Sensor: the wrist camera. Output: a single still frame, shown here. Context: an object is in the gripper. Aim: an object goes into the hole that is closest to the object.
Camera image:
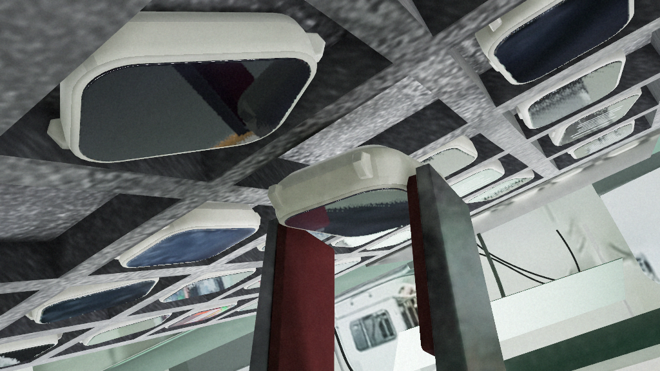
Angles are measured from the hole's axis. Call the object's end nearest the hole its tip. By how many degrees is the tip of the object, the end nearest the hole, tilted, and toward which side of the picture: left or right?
11° to the right
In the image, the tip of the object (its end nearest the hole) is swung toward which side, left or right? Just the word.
right
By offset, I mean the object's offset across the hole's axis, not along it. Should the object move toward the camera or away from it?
away
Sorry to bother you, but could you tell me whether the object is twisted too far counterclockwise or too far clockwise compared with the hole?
Counterclockwise
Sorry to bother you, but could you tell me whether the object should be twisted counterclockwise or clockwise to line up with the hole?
Clockwise
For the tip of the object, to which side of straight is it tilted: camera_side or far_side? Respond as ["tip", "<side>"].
["tip", "far_side"]
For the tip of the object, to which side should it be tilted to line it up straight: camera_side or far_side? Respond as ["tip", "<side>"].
["tip", "camera_side"]
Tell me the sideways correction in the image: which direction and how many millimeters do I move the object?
Right, 3 mm
